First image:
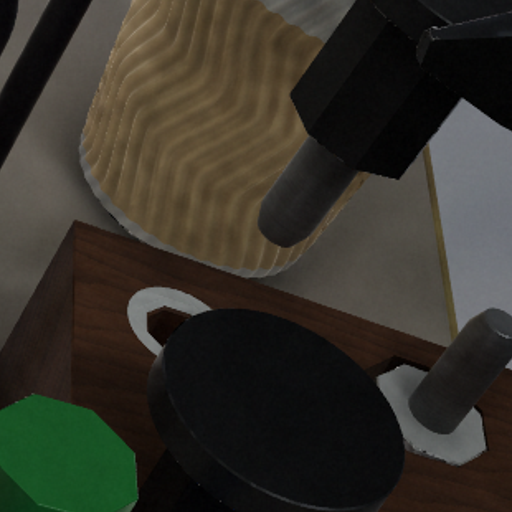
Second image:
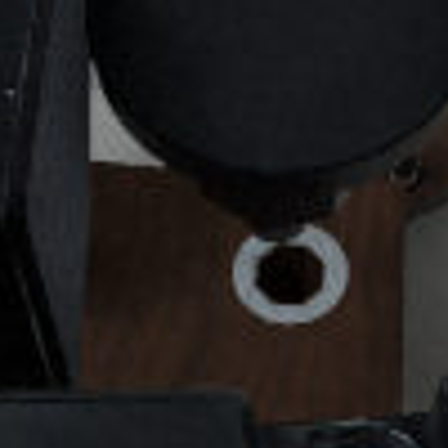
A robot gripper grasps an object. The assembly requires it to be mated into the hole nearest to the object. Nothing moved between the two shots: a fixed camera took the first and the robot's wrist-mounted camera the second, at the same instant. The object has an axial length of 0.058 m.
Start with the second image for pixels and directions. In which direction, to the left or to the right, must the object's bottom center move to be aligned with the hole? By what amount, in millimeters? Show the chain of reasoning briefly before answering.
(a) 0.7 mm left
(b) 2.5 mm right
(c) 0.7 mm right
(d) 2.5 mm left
Bottom at (275, 222), hole at (290, 271)
Gap along the axis ≈ 27.3 mm
Pushed straight in, it lands at (275, 293)
Its miss has a component of 14.3 px to the left
Scale that way ≈ 5.78 px/mm
Offset = 14.3 / 5.78 = 2.5 mm
So: b
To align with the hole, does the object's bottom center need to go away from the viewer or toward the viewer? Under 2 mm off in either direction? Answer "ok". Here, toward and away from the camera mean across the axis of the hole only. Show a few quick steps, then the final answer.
The second image: bottom at (275, 222), hole at (290, 271)
The first image: bottom at (275, 232), hole at (180, 329)
Let g be the gap along the axis, d the offset away from the second image's camera, and s the offset to the right in the second image
s ≈ -2.5 mm
In the second image it looks 7.5 mm out along the axis: 0.42 g + 0.91 d + 0.02 s = 7.5
In the first image it looks 21.7 mm out along the axis: 0.8 g - 0.25 d + 0.54 s = 21.7
Solving: g = 27.4 mm, d = -4.4 mm
So: Away
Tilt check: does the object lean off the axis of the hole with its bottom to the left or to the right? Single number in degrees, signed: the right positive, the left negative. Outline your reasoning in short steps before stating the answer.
Bottom at (275, 222)
50 mm back along its center line: (281, 37)
If it were straight, that would be at (274, 8)
The difference has a component of 7.1 px to the right
At about 9.27 px/mm, that's 7.1 / 9.27 = 0.8 mm
Its back end leans asin(0.8 / 50) = 1° that way, so its bottom points to the left
So: -1
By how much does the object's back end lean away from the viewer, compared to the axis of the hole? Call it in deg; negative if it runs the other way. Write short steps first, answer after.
If it were straight, the object would be seen about 28° from end-on
It's seen about 23° from end-on
Its back end leans 28 - 23 = 5° toward the viewer, so its bottom points away from the viewer
So: -5
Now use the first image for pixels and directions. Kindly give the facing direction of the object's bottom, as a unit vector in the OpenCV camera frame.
[-0.52, 0.68, 0.51]
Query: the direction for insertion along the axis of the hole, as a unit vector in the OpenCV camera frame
[-0.45, 0.70, 0.56]
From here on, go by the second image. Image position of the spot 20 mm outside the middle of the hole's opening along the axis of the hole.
(292, 219)
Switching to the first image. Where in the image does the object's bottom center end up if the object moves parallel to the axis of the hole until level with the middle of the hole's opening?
(204, 345)
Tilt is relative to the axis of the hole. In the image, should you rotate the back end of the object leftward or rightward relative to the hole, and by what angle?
Leftward, 4°
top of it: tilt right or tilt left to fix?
left
